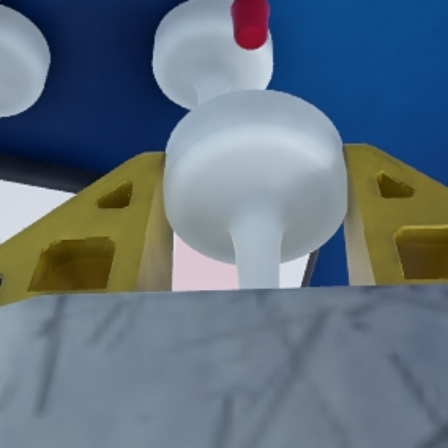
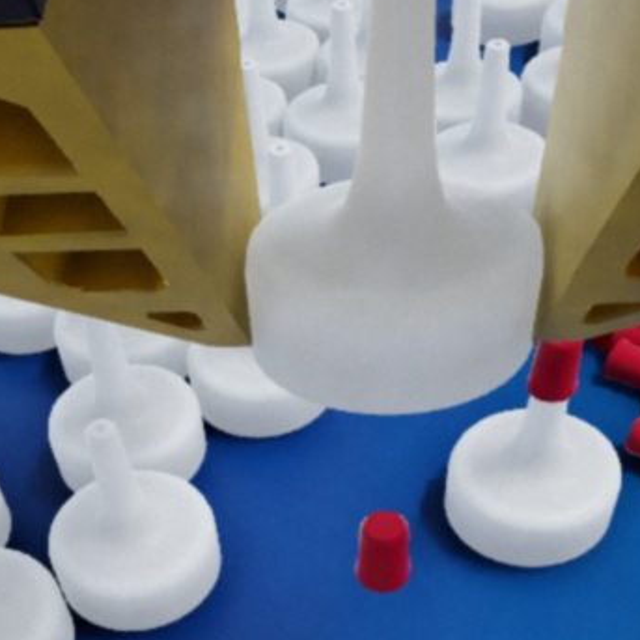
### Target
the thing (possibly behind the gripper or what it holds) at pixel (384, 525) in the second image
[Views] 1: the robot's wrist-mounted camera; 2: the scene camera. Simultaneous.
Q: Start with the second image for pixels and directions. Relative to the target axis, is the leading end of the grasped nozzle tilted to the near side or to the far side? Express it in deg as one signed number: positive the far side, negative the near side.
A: -8

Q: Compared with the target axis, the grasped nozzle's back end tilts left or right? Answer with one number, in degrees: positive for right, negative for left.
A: 0

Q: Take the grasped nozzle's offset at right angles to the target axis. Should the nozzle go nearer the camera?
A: No

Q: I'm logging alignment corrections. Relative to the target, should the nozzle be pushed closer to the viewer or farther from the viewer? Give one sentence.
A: It should be pushed farther from the viewer.
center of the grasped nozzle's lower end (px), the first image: [254, 163]
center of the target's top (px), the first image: [250, 39]
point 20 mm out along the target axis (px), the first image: [252, 104]
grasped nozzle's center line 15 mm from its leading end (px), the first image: [256, 220]
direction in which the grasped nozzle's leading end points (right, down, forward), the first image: [0.00, -0.63, 0.77]
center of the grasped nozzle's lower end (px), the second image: [389, 333]
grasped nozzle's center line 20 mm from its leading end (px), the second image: [396, 147]
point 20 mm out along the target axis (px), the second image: [387, 418]
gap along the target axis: 0.0340 m
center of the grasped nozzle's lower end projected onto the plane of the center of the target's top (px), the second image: [383, 533]
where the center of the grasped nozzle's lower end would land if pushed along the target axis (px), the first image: [250, 45]

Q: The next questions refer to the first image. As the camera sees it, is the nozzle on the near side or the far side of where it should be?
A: the far side
